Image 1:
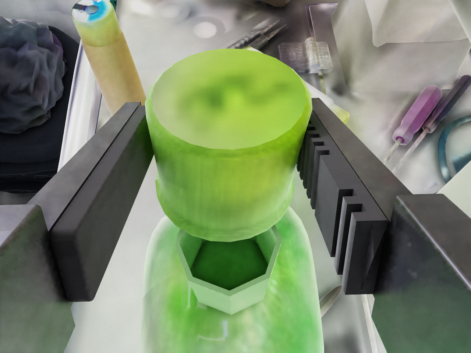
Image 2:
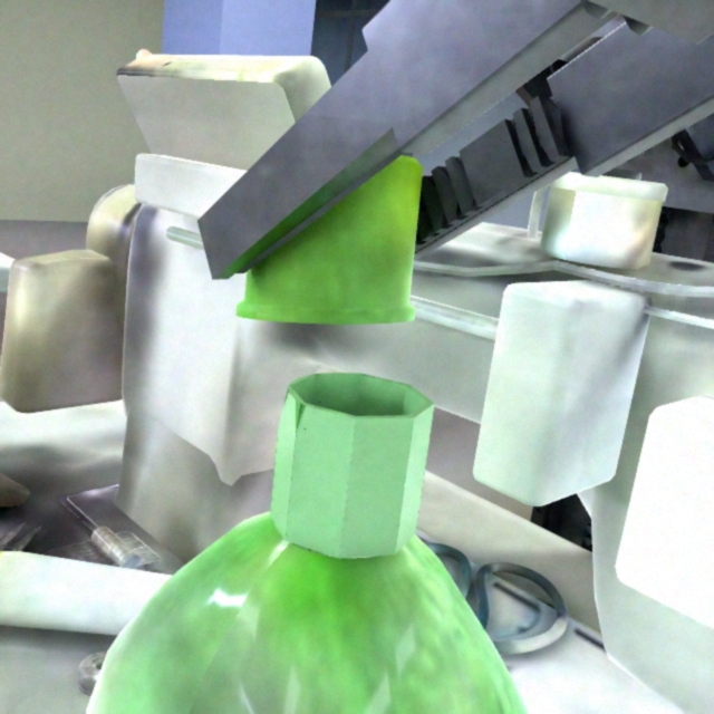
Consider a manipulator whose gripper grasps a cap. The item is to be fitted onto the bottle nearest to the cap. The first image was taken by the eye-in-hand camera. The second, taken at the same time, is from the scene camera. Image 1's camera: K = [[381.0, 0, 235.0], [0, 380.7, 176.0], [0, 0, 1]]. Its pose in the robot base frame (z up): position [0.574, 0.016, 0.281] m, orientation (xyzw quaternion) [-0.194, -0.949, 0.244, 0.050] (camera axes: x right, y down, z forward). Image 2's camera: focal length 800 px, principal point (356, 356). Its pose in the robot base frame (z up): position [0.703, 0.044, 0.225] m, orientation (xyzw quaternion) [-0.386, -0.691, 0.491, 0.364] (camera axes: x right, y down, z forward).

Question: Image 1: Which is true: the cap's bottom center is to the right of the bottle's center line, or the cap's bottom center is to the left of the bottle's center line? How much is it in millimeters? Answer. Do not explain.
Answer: 0 mm
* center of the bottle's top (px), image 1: (228, 240)
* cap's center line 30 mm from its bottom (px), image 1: (220, 98)
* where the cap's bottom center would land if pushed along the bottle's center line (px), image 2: (319, 376)
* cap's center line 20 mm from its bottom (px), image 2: (327, 223)
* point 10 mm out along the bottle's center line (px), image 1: (227, 227)
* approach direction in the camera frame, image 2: [-0.12, 0.96, 0.25]
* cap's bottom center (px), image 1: (225, 182)
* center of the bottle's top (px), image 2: (358, 393)
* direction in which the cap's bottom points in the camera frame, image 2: [-0.02, 0.99, 0.15]
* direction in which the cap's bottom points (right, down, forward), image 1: [0.01, 0.60, 0.80]
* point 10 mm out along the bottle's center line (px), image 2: (364, 345)
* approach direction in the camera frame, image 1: [0.00, 0.48, 0.88]
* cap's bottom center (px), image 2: (325, 320)
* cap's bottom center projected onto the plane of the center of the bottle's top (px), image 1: (226, 201)
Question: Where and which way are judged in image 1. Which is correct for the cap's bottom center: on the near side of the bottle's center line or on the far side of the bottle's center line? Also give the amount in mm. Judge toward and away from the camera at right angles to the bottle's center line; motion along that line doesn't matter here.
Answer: far side, 12 mm
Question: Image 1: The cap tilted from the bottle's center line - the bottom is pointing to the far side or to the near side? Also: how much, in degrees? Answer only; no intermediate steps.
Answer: near side, 8.3°
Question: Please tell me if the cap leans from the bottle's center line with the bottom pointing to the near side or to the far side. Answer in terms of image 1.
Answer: near side
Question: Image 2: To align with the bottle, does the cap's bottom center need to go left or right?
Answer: right
